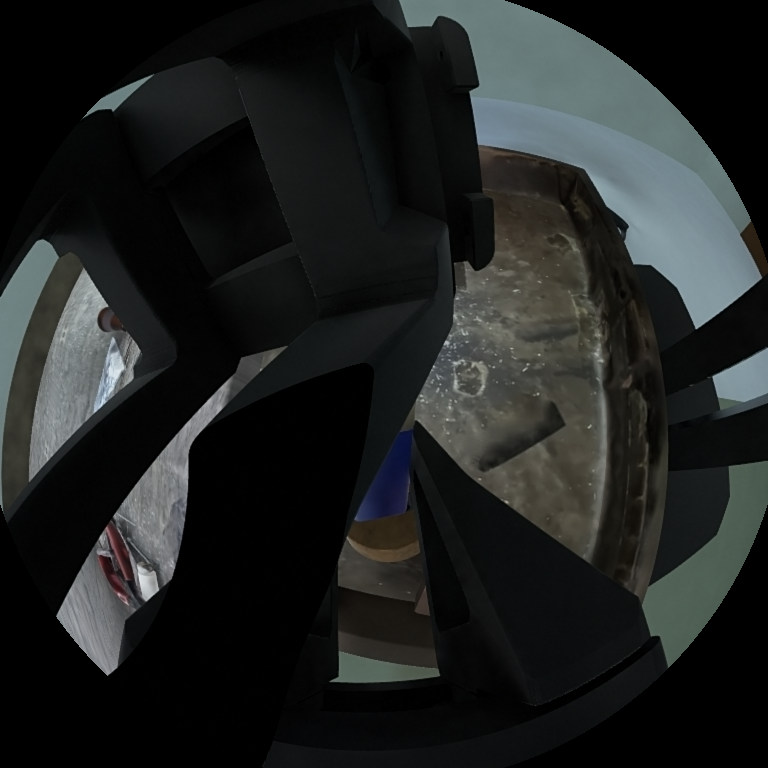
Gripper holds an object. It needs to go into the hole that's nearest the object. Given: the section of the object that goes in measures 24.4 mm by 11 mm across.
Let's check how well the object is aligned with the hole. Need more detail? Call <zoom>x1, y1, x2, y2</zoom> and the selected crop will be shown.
<zoom>300, 450, 470, 620</zoom>
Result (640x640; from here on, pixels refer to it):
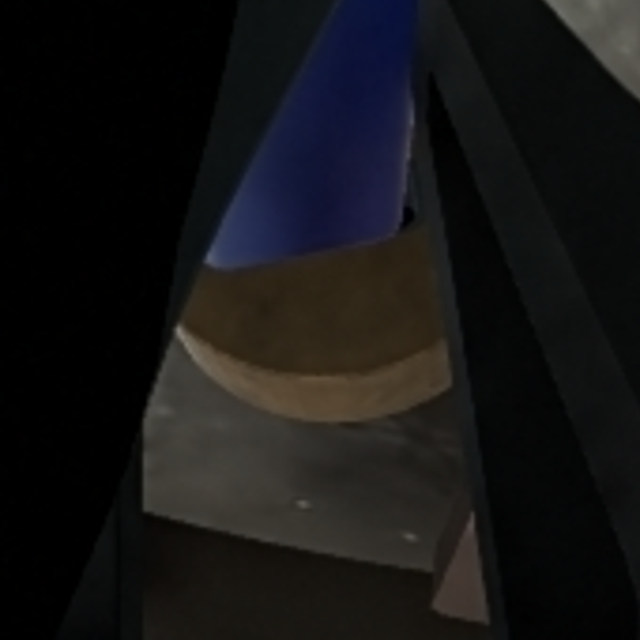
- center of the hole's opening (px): (328, 199)
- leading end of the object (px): (296, 221)
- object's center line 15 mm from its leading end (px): (292, 170)
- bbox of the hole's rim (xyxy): [242, 161, 416, 237]
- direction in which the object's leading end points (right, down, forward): [0.01, 0.75, 0.67]
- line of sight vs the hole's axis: 30.9°
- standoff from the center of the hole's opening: 20.2 mm
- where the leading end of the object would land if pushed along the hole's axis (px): (315, 291)
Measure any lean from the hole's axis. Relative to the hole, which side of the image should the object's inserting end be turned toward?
Right
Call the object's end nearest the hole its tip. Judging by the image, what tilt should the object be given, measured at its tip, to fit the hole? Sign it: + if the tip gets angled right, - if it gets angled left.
4.4°
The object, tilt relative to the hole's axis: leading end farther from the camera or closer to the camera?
farther
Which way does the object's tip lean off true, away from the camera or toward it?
Away
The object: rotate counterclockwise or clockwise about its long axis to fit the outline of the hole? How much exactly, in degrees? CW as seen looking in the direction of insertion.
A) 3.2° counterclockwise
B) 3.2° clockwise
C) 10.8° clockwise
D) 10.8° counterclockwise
C
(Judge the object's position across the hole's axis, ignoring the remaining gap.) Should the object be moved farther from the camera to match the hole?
Yes
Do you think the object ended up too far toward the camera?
Yes
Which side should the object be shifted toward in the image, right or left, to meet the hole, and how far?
Right, 4.7 mm
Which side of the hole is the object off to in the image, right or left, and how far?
Left, 4.7 mm
